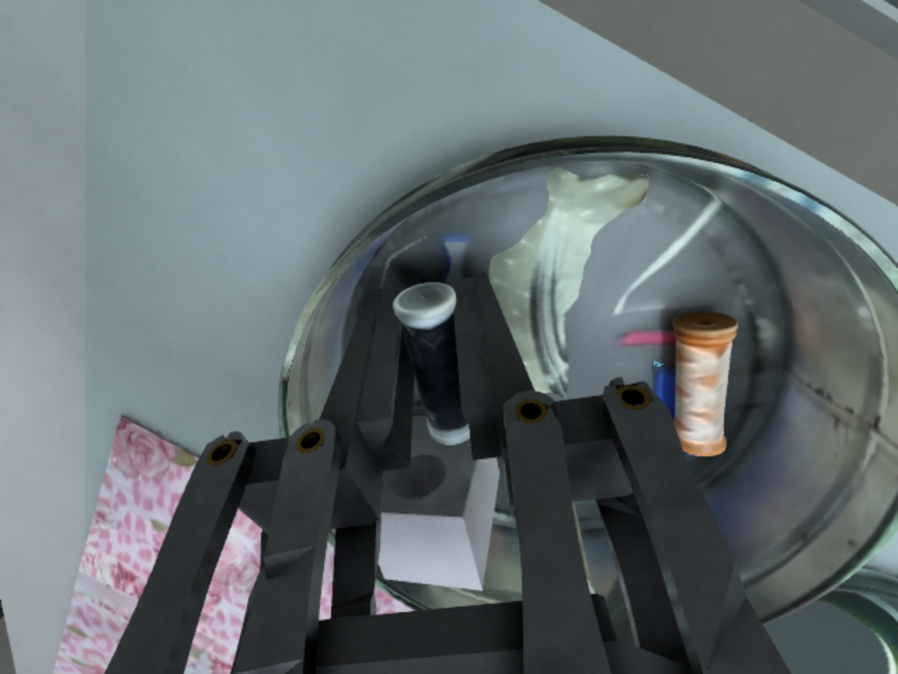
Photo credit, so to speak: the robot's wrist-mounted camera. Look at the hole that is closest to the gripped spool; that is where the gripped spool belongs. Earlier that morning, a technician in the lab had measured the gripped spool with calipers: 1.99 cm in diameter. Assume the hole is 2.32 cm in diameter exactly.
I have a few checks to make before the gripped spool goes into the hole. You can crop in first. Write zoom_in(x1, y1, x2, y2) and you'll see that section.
zoom_in(260, 220, 610, 570)
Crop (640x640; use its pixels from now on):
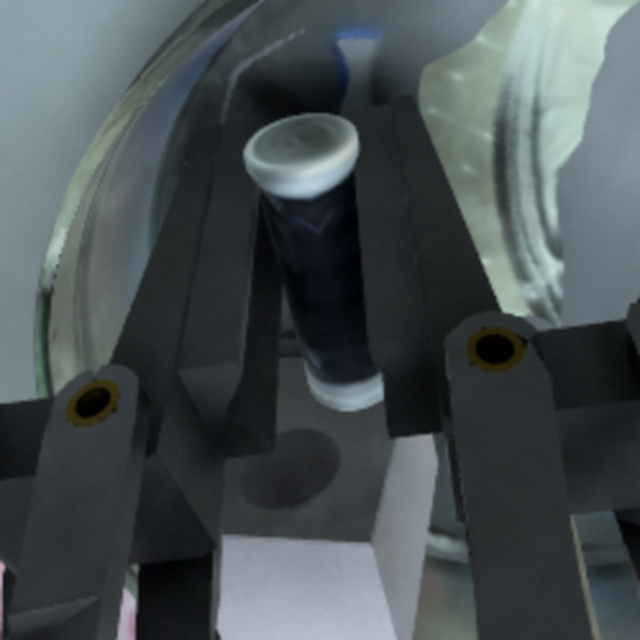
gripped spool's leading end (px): (354, 374)
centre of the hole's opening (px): (288, 466)
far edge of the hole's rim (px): (282, 431)
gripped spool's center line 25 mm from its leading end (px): (333, 288)
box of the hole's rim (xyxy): [236, 428, 340, 509]
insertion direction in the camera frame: [0.20, 0.90, 0.38]
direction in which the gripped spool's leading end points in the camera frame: [0.17, 0.81, 0.57]
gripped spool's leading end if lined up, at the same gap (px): (270, 407)
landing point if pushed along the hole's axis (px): (368, 432)

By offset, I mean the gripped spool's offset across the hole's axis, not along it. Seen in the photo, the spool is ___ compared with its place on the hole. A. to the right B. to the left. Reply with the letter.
A

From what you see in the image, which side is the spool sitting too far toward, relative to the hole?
The right

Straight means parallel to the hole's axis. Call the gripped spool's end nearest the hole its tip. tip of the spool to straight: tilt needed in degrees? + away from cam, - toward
-12°

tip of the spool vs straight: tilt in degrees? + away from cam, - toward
+12°
